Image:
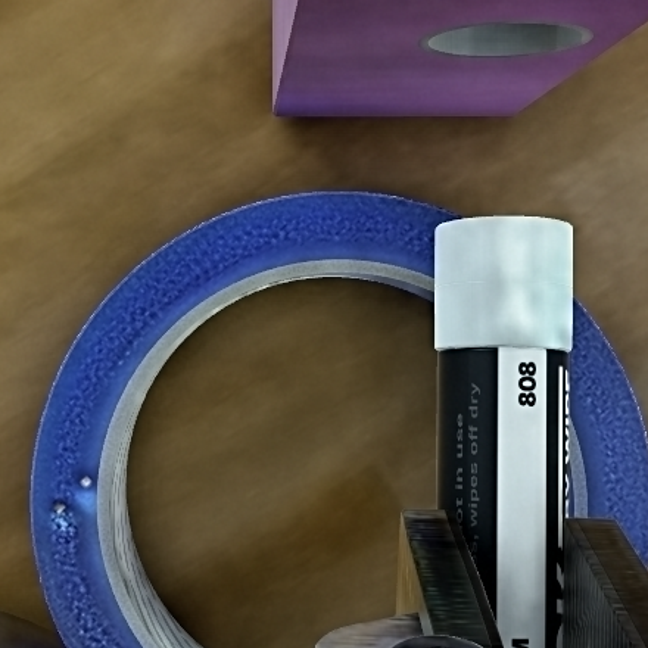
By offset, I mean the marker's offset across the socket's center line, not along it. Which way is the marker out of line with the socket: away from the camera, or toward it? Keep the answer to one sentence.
It is out of line away from the camera.
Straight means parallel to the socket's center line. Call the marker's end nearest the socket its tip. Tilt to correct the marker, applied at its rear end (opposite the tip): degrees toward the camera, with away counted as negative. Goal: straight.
-6°
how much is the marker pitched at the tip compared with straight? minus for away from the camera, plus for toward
-6°
